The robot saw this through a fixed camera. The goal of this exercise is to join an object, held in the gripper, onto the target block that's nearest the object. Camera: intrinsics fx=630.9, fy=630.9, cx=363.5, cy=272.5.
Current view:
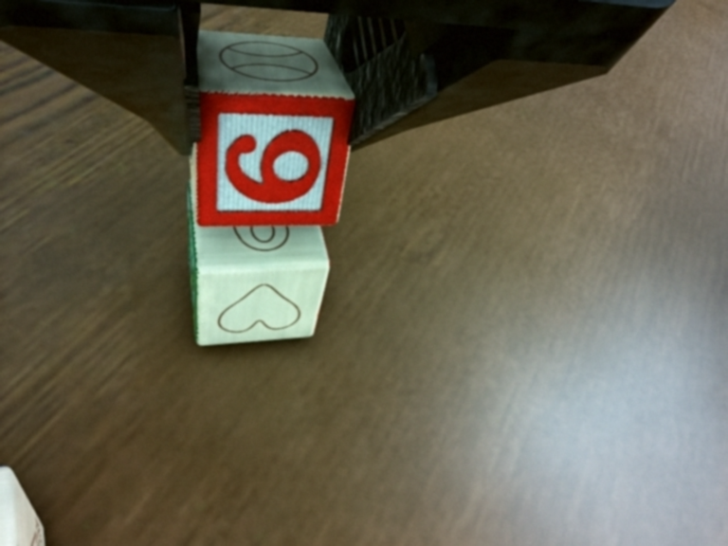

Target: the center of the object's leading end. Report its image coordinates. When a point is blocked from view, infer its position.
[260, 190]

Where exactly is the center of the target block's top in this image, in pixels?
[257, 218]

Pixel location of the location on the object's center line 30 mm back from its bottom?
[269, 61]

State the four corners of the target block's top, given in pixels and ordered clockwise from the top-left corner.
[187, 175], [309, 174], [332, 264], [195, 270]

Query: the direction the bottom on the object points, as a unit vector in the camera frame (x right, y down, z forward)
[-0.16, 0.77, 0.62]

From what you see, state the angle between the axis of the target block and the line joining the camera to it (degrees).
45°

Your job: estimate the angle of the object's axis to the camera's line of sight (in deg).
57°

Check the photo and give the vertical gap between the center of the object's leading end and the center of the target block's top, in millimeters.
7.4 mm

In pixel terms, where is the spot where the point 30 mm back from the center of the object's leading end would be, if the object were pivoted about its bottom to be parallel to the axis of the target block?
[271, 75]

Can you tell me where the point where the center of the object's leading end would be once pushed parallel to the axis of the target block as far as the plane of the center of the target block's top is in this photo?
[258, 213]

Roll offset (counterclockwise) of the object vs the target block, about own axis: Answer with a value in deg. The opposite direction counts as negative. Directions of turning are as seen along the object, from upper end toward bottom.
-1

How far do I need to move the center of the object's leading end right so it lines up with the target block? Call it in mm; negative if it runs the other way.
0.0

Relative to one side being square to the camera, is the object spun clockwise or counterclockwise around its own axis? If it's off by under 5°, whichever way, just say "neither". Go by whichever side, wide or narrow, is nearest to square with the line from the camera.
Counterclockwise

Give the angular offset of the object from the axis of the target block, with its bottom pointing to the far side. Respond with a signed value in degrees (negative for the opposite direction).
-10

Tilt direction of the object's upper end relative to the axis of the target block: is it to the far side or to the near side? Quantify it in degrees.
Far side, 10°

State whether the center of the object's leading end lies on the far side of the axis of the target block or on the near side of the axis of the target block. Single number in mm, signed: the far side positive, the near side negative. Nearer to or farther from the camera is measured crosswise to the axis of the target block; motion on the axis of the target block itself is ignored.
1.8

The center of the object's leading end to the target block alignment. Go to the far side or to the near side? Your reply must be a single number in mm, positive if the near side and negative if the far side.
1.8

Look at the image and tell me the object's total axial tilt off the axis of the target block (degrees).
10°
